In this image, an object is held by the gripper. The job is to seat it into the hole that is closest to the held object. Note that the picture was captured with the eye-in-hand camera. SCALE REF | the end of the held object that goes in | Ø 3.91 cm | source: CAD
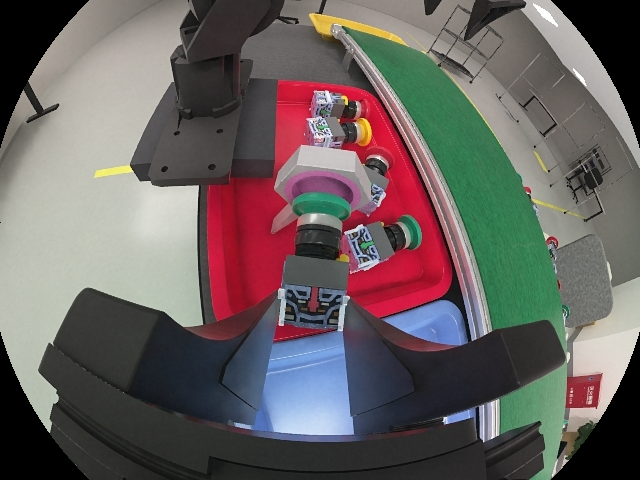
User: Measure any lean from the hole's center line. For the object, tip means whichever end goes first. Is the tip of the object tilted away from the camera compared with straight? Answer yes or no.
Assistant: no
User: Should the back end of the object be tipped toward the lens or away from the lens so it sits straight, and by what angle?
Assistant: Toward the lens, 8°
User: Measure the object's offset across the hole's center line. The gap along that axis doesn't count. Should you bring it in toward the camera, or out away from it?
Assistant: In toward the camera
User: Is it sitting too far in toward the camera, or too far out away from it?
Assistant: Too far out away from it
